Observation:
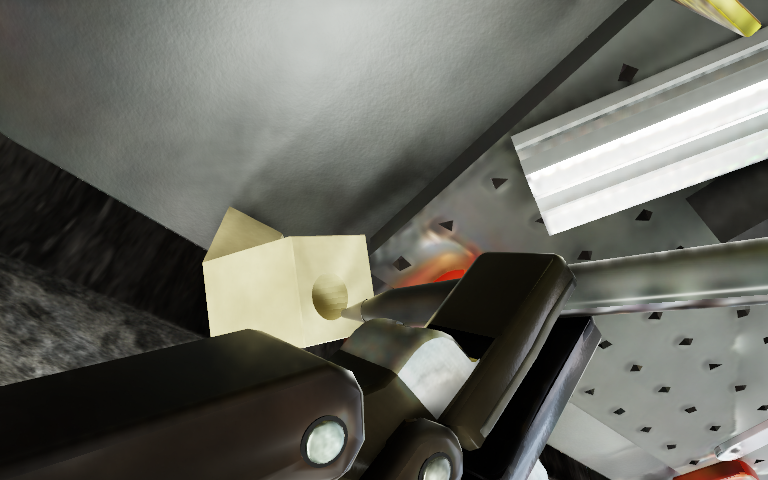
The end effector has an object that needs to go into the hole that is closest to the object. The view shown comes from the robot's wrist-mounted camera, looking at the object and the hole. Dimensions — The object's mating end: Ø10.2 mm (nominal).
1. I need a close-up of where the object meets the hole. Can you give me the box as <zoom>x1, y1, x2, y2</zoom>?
<zoom>270, 220, 450, 400</zoom>
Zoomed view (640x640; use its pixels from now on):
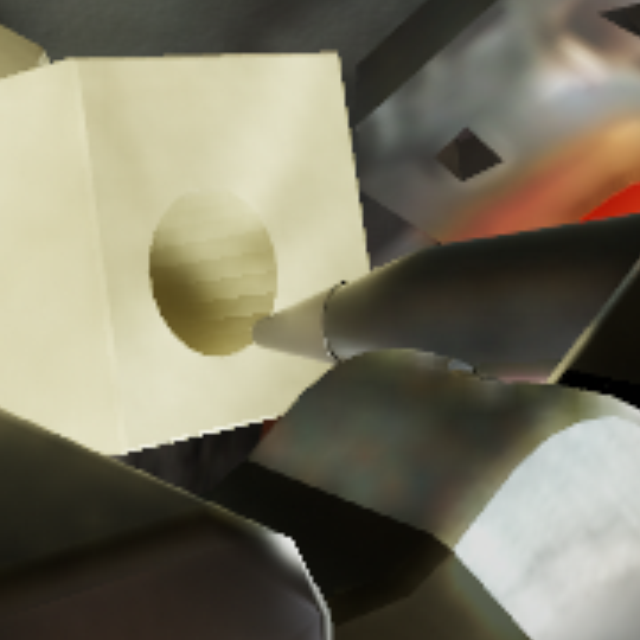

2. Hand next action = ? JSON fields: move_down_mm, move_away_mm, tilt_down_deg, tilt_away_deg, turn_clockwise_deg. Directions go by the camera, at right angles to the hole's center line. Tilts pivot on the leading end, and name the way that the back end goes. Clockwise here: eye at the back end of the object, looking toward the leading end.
{"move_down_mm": -5.4, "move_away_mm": 2.4, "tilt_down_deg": -1, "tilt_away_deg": 0, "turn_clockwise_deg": 0}
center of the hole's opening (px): [215, 271]
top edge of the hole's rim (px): [205, 187]
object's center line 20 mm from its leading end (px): [454, 314]
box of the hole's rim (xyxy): [148, 187, 277, 357]
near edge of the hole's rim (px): [149, 278]
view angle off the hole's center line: 41 degrees
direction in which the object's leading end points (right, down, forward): [-0.73, 0.17, 0.66]

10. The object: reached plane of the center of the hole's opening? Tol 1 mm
no
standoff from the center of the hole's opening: 7.1 mm
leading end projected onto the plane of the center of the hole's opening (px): [201, 340]
